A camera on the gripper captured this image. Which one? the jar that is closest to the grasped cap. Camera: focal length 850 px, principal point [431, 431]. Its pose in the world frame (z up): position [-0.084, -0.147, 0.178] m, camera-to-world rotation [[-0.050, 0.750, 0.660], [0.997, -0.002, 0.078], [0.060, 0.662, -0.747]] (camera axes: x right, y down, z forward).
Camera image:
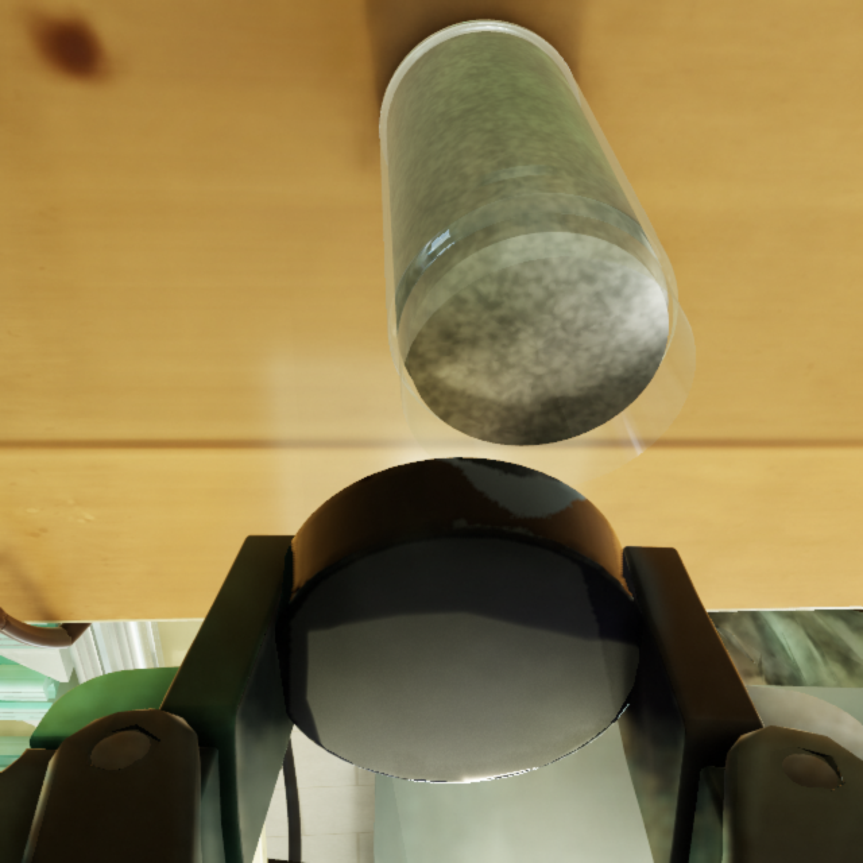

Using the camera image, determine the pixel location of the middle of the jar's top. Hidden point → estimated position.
[538, 349]
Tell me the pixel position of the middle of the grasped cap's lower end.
[453, 594]
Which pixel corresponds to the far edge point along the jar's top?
[548, 444]
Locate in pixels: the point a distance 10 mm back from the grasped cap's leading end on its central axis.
[457, 654]
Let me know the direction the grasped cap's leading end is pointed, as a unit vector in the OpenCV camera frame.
[-0.03, -0.57, 0.82]
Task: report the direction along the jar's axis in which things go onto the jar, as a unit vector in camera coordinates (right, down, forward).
[-0.06, -0.66, 0.75]
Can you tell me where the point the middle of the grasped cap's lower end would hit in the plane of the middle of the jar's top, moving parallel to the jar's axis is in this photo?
[439, 449]
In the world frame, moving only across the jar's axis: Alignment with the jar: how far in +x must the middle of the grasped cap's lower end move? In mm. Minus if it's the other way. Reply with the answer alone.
-19.0
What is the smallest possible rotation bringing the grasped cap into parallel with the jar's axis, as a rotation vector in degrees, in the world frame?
[-2, 7, 0]
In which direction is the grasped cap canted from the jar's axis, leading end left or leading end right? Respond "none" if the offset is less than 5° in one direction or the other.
none
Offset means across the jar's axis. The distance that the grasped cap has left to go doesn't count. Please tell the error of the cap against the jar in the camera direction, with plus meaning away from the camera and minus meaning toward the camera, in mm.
+15.7 mm
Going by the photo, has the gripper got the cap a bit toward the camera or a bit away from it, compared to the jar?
A bit away from the camera, 15.7 mm.
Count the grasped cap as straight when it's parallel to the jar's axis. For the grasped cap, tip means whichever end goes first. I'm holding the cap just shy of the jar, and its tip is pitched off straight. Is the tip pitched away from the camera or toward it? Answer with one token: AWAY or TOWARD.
AWAY
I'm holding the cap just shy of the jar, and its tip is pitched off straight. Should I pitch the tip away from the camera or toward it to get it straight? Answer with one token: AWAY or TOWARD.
TOWARD
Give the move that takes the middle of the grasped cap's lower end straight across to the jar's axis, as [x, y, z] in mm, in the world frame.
[-19.0, 12.8, 0.0]
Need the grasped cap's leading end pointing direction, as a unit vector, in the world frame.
[0.12, 0.04, -0.99]
